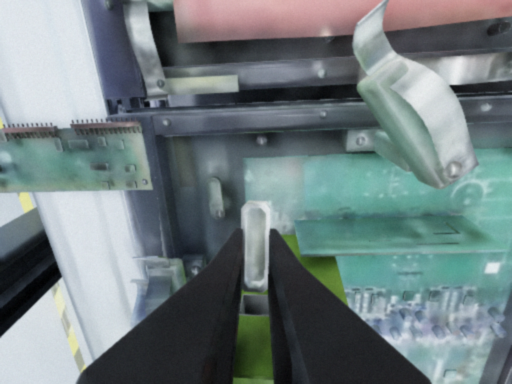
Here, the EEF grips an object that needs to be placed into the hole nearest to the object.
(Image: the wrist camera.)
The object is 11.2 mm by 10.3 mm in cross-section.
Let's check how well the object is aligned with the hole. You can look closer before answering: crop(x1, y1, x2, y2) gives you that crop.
crop(150, 174, 360, 384)
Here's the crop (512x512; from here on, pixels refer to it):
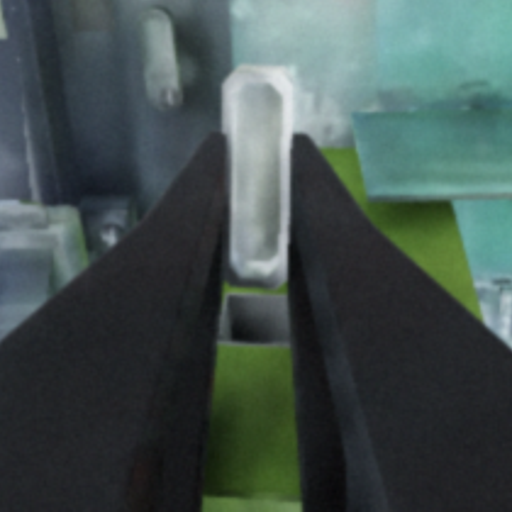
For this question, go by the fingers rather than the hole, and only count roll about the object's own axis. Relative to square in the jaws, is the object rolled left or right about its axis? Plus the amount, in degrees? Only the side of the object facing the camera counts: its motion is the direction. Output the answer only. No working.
5° left
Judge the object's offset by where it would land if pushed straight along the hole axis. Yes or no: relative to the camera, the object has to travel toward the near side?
No
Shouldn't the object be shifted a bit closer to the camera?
No
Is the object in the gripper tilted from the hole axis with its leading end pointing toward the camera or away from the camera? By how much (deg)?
15° toward
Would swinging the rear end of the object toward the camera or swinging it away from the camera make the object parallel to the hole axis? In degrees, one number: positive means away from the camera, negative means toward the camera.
-15
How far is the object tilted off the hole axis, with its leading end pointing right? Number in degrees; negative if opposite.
-4
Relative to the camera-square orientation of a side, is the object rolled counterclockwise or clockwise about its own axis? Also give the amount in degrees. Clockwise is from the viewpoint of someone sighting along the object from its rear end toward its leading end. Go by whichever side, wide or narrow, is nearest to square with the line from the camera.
5° clockwise
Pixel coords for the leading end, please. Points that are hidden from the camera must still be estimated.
(256, 274)
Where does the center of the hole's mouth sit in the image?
(258, 318)
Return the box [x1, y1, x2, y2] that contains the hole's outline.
[219, 295, 294, 344]
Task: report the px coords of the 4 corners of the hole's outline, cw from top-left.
(228, 295), (294, 297), (290, 344), (219, 341)
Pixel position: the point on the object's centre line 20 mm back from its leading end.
(258, 160)
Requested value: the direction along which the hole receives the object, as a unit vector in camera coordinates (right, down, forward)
[0.05, 0.93, 0.37]
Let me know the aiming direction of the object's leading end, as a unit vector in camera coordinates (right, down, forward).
[-0.02, 0.99, 0.11]
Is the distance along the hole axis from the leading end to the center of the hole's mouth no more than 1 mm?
No
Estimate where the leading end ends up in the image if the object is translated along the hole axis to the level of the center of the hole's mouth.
(259, 329)
